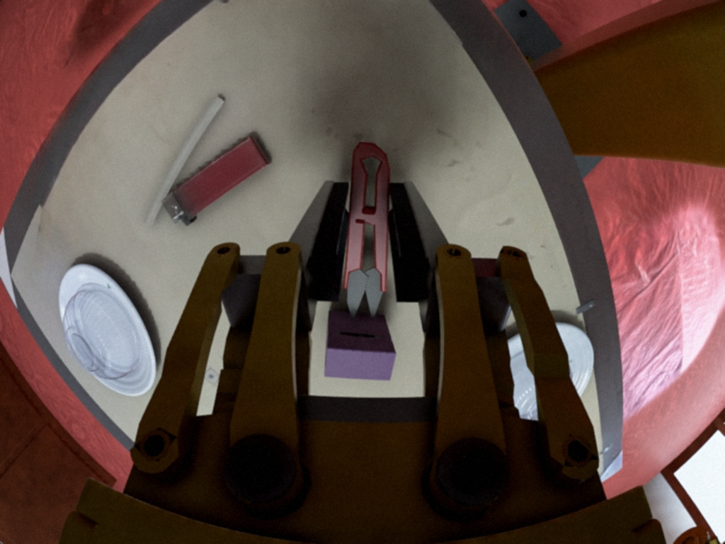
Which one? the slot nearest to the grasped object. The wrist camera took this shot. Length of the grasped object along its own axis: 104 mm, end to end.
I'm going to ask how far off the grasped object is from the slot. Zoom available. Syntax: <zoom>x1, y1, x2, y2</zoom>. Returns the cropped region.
<zoom>260, 220, 420, 380</zoom>
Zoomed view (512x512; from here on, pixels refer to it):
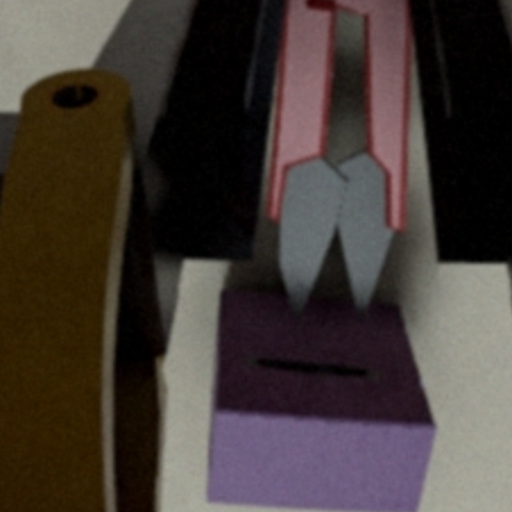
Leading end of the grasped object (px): [328, 325]
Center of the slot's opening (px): [312, 368]
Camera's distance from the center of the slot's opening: 18.5 cm
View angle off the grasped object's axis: 53 deg
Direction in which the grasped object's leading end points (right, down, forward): [-0.05, 0.89, 0.46]
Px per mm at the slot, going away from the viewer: 2.7
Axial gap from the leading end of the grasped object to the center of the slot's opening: 5 mm
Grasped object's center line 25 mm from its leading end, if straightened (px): [347, 203]
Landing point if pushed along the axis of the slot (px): [325, 345]
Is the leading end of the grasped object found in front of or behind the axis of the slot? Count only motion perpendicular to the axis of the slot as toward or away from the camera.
Behind
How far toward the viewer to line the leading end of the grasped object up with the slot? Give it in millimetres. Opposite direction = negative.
9
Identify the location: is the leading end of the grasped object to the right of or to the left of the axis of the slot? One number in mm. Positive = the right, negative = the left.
2
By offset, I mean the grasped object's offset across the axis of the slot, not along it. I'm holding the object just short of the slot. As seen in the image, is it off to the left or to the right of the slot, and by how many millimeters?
To the right, 2 mm
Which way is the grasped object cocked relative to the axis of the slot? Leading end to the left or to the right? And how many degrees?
Right, 4 deg
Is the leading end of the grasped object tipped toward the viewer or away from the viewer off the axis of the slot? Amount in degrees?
Away, 9 deg
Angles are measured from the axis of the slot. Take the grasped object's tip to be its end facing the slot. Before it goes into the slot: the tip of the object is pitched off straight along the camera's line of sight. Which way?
Away from the lens
